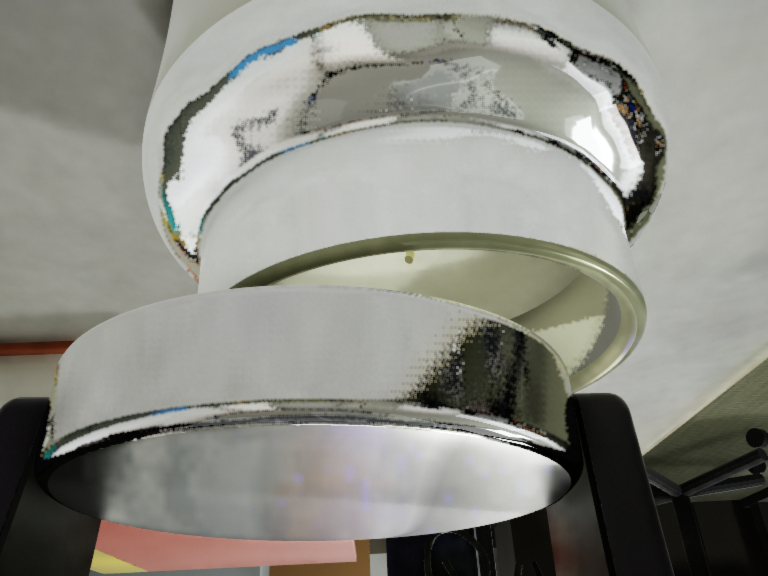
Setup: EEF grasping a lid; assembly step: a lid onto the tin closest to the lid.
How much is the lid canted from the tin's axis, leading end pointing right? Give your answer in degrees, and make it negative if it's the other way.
1.3

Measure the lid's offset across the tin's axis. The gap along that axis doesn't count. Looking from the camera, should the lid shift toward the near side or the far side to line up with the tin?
Far side

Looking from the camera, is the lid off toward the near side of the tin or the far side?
Near side

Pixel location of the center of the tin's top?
(418,363)

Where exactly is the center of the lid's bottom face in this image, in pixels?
(320,404)

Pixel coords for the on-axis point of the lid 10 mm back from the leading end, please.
(318,481)

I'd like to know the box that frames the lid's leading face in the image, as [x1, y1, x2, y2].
[56, 285, 566, 466]

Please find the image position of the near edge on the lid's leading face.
(291,283)

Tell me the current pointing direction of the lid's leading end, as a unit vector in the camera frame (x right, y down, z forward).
[-0.02, -0.87, 0.49]

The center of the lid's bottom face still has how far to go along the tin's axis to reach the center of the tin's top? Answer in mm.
5.8 mm

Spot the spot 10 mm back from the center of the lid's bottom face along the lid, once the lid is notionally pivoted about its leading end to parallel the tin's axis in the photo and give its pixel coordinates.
(320,480)

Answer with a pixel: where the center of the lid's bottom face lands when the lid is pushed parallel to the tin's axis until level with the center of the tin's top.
(320,363)
